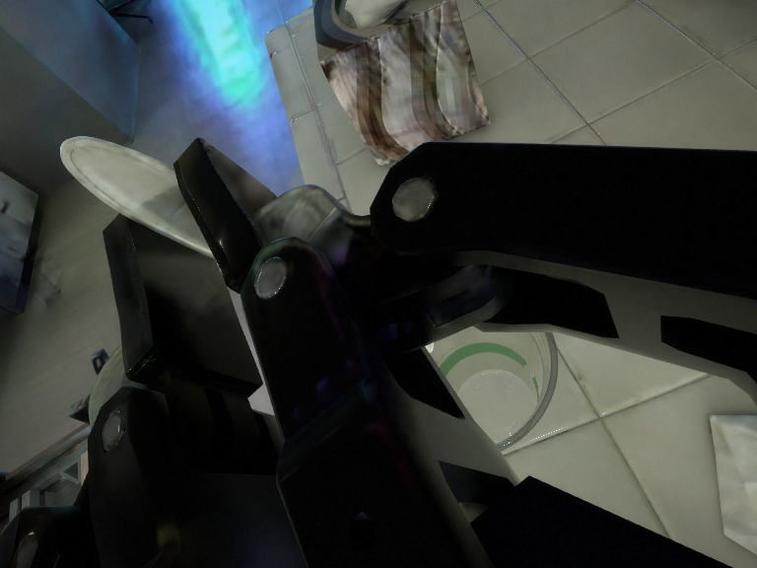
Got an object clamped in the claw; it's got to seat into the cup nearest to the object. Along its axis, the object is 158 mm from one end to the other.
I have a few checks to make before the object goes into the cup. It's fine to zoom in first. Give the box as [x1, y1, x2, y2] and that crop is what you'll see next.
[260, 200, 620, 560]
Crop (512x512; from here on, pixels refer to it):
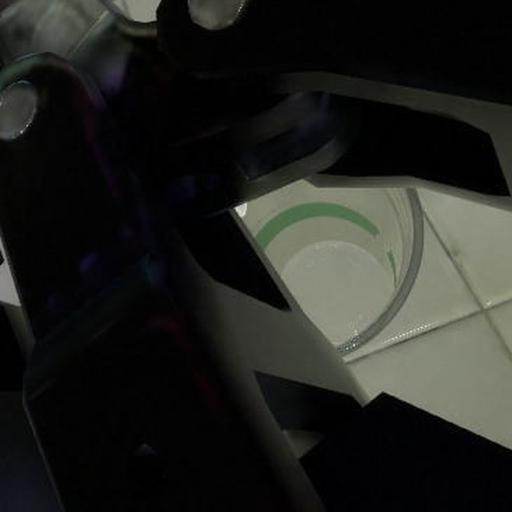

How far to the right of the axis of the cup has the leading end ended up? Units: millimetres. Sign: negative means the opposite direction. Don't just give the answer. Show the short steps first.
Leading end at (240, 217), cup at (279, 226)
Gap along the axis ≈ 34.6 mm
Pushed straight in, it lands at (268, 249)
Its miss has a component of 12.8 px to the left
Scale that way ≈ 2.81 px/mm
Offset = 12.8 / 2.81 = 4.6 mm
Final answer: -4.6

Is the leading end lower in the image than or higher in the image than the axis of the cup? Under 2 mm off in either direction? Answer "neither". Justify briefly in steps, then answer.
Leading end at (240, 217), cup at (279, 226)
Gap along the axis ≈ 34.6 mm
Pushed straight in, it lands at (268, 249)
Its miss has a component of 21.7 px toward the bottom of the picture
Scale that way ≈ 2.75 px/mm
Offset = 21.7 / 2.75 = 7.9 mm
Final answer: Lower
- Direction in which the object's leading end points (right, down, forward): [0.44, 0.33, 0.84]
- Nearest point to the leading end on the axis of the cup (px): (252, 191)
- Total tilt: 8°
